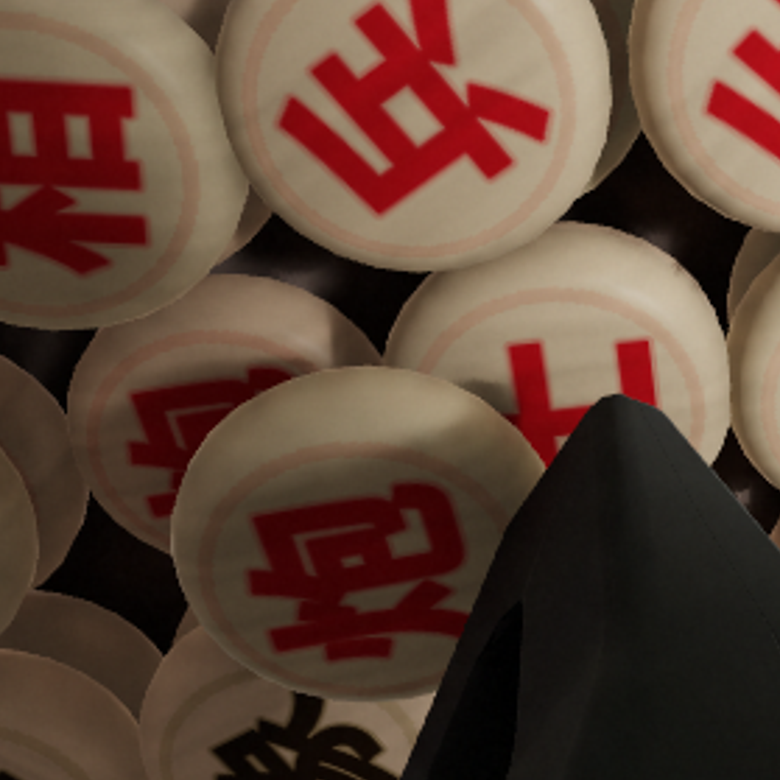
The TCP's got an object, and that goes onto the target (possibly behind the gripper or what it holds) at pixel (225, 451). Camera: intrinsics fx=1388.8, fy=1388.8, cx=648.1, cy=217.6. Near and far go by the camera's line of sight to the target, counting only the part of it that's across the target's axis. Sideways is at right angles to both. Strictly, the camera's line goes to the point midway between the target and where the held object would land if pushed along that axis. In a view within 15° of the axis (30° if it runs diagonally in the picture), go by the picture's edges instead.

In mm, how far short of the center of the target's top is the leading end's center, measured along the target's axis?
10.9 mm
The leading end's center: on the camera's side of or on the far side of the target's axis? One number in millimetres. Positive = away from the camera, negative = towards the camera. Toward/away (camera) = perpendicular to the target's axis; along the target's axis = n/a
-6.9
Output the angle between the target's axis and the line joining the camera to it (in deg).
36°
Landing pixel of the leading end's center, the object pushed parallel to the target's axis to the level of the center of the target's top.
(393, 421)
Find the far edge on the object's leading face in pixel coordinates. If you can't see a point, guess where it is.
(331, 629)
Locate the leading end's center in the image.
(375, 502)
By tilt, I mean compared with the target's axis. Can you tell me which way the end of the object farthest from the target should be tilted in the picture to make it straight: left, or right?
Left
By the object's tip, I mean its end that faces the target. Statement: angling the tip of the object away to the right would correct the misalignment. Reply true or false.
true
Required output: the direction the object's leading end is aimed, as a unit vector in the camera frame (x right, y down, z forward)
[-0.07, -0.44, 0.89]
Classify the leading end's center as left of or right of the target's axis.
Right
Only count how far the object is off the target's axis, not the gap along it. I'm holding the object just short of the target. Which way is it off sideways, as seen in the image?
Right.
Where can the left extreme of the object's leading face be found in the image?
(201, 460)
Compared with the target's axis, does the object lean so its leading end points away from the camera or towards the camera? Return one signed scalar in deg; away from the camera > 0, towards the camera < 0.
-1
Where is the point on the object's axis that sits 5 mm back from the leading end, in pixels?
(368, 547)
